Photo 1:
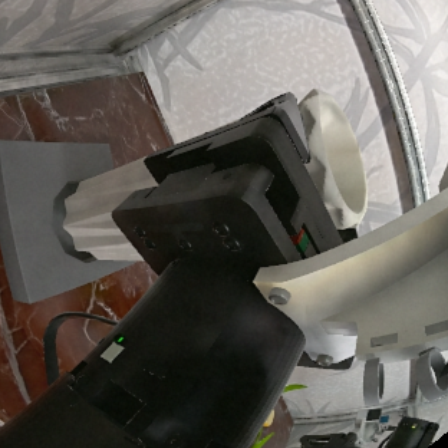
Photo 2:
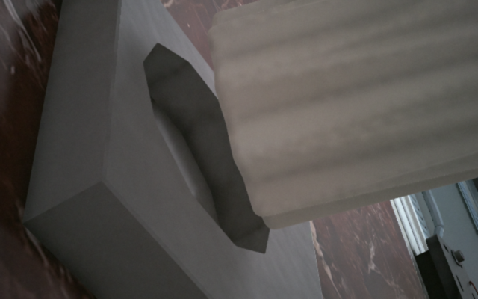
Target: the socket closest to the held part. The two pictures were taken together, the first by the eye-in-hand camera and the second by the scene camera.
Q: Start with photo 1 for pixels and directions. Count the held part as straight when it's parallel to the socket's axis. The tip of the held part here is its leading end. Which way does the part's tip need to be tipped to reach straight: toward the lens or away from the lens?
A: Toward the lens, by 15°.

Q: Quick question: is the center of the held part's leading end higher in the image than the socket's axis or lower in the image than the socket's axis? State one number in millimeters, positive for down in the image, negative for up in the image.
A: 0

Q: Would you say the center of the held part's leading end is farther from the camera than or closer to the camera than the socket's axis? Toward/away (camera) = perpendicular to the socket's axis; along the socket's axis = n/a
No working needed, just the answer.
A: farther

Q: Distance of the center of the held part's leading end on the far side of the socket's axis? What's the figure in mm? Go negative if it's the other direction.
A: 4

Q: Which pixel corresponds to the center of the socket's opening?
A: [86, 220]

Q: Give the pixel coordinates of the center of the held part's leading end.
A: [99, 218]

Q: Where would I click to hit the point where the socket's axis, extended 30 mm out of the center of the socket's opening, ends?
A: [107, 217]

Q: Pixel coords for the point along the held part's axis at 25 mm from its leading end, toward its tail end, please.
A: [112, 216]

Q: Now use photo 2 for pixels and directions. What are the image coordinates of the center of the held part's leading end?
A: [238, 123]

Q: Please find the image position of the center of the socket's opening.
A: [211, 147]

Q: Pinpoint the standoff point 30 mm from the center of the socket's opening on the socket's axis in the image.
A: [279, 110]

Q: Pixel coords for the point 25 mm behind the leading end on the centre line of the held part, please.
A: [303, 105]

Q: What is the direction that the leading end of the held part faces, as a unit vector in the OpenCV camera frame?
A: [-0.96, 0.25, 0.14]

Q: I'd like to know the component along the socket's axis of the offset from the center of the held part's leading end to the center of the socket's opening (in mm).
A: 14

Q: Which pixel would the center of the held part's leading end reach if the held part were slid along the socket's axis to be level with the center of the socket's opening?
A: [205, 140]

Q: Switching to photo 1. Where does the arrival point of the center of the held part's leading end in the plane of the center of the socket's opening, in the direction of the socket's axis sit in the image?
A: [89, 220]

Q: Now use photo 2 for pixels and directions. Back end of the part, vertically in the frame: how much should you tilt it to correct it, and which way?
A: 13°, up

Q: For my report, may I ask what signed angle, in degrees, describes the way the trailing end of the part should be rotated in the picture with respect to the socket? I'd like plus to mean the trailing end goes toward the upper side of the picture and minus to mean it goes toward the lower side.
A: +13°
